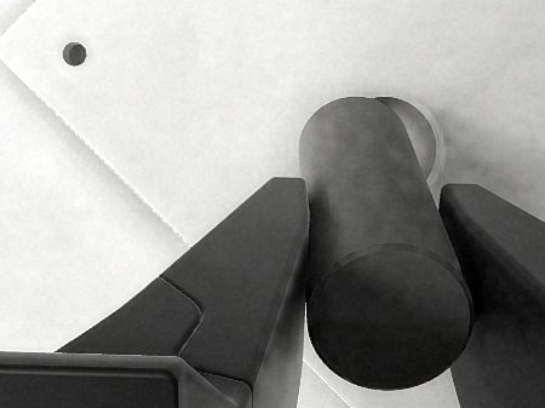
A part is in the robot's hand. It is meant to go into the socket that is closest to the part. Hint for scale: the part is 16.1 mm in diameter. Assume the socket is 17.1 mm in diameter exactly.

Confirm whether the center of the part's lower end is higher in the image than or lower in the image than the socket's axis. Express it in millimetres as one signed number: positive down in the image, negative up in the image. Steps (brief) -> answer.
Leading end at (353, 148), socket at (388, 151)
Gap along the axis ≈ 8.7 mm
Pushed straight in, it lands at (349, 146)
Its miss has a component of 5.4 px up in the image
Scale that way ≈ 6.45 px/mm
Offset = 5.4 / 6.45 = 0.8 mm
Final answer: -0.8
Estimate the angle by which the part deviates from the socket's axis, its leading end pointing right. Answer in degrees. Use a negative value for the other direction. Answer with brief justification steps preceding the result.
Leading end at (353, 148)
30 mm back along its center line: (372, 236)
If it were straight, that would be at (374, 159)
The difference has a component of 0.7 px left
At about 8.74 px/mm, that's 0.7 / 8.74 = 0.1 mm
Its tail end leans asin(0.1 / 30) = 0° that way
Final answer: 0
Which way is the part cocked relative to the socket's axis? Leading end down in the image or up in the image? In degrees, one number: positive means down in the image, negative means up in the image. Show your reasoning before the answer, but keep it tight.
Leading end at (353, 148)
30 mm back along its center line: (372, 236)
If it were straight, that would be at (374, 159)
The difference has a component of 77.6 px down in the image
At about 8.71 px/mm, that's 77.6 / 8.71 = 8.9 mm
Its tail end leans asin(8.9 / 30) = 17° that way, so its leading end points up in the image
Final answer: -17
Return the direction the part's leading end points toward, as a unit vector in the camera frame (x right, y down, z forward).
[0.02, -0.31, 0.95]
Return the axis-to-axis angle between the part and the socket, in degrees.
17 degrees
